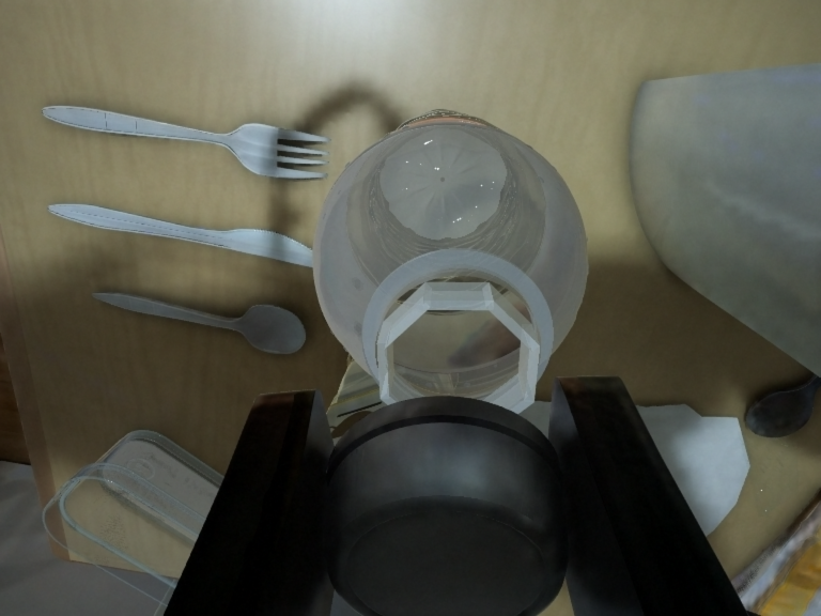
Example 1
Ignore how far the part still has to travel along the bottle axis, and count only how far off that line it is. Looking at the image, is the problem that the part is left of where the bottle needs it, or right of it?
It's left of it.
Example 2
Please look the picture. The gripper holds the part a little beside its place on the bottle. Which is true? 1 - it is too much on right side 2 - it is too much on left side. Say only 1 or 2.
2
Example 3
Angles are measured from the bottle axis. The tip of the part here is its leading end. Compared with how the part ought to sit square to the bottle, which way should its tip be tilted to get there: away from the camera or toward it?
Away from the camera
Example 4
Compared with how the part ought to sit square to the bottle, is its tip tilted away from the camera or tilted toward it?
Toward it
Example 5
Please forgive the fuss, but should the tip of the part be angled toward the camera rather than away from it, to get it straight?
No
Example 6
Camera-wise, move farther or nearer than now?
Nearer
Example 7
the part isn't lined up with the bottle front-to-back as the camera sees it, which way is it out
back, away from the camera
